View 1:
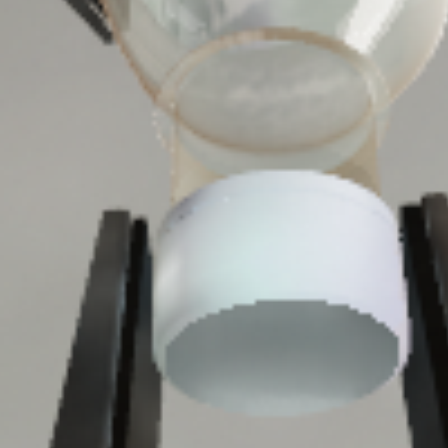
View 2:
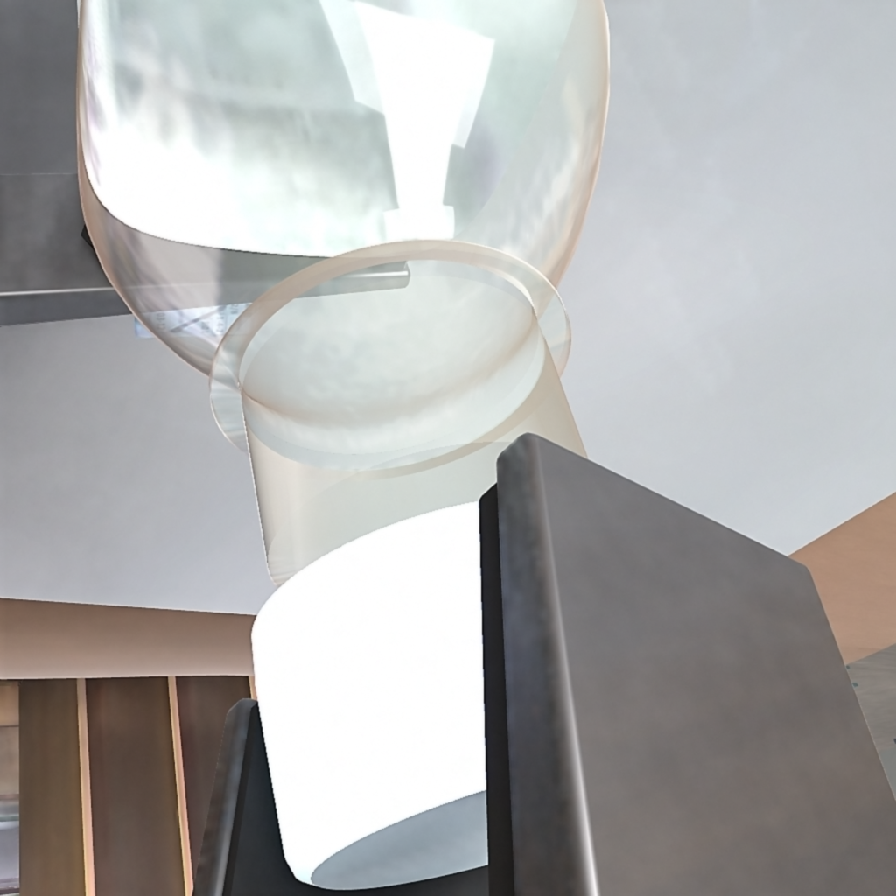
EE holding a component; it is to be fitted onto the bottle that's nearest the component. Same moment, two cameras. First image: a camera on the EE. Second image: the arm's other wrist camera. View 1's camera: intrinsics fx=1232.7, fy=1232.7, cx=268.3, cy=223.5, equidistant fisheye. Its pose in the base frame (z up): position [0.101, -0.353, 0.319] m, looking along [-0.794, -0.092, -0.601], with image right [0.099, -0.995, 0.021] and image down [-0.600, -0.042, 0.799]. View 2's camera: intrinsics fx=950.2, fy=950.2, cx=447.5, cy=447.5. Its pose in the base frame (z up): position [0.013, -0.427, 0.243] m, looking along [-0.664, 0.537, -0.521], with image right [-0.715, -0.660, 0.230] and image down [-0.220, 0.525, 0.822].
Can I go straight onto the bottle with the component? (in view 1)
Yes. It's lined up and straight, so guide it straight on.

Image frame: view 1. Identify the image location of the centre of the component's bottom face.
[277, 245]

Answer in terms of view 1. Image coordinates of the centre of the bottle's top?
[276, 211]

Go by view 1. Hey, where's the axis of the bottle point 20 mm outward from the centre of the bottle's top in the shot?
[279, 319]

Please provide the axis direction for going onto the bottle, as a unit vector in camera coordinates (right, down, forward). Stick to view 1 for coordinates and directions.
[-0.02, -0.80, 0.60]

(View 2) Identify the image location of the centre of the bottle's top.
[436, 539]

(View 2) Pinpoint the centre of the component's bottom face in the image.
[452, 601]

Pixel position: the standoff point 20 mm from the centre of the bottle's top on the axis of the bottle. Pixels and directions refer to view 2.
[488, 741]

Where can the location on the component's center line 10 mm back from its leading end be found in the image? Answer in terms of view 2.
[481, 704]

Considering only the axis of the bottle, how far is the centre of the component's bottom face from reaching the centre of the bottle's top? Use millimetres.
6.7 mm

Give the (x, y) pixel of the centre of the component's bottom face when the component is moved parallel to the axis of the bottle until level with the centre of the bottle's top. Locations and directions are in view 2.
[436, 539]

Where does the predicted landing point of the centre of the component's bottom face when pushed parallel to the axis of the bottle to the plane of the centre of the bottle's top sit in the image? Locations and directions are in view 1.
[276, 210]

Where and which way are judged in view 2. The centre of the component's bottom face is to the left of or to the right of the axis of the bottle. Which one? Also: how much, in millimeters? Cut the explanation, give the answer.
Left, 0.1 mm

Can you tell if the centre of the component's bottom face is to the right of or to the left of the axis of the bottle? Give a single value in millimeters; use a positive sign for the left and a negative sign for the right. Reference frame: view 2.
0.1
